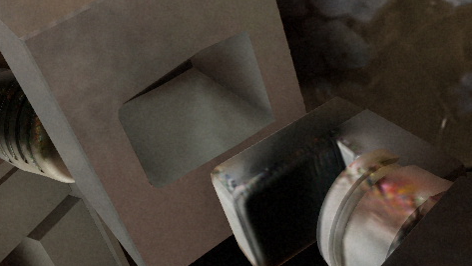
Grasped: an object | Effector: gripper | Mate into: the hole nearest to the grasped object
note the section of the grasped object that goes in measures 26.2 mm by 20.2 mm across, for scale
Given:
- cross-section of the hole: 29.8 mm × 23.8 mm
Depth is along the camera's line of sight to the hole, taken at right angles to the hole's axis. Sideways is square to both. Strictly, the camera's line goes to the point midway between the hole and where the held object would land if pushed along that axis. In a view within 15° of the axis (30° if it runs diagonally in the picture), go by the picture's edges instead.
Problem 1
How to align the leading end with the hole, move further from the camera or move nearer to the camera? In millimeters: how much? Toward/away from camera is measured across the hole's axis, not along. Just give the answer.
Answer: nearer, 3 mm
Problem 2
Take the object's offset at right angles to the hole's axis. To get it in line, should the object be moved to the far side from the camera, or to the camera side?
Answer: To the camera side, 3 mm.
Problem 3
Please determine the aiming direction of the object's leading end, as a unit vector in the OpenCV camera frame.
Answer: [-0.50, -0.30, 0.81]
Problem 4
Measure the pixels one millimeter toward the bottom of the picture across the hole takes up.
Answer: 5.1
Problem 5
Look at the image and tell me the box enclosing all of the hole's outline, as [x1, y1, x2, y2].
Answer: [118, 29, 273, 186]
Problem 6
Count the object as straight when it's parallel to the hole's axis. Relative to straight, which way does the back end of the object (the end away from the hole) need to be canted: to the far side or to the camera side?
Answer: Far side
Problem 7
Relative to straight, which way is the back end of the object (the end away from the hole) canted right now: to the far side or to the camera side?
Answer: Camera side
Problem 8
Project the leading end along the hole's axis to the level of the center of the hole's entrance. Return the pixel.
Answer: (212, 118)
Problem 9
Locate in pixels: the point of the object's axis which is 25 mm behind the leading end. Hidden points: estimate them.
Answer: (378, 242)
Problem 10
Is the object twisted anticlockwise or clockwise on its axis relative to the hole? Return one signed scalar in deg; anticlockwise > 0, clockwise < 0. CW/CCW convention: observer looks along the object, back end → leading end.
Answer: -1.9
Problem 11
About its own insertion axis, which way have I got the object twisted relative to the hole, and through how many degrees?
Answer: Clockwise, through 1.9 degrees.
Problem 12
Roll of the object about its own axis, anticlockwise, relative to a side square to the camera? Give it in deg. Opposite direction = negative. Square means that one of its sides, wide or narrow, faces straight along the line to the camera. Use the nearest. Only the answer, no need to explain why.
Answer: -28.3
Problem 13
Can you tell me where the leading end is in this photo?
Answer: (284, 172)
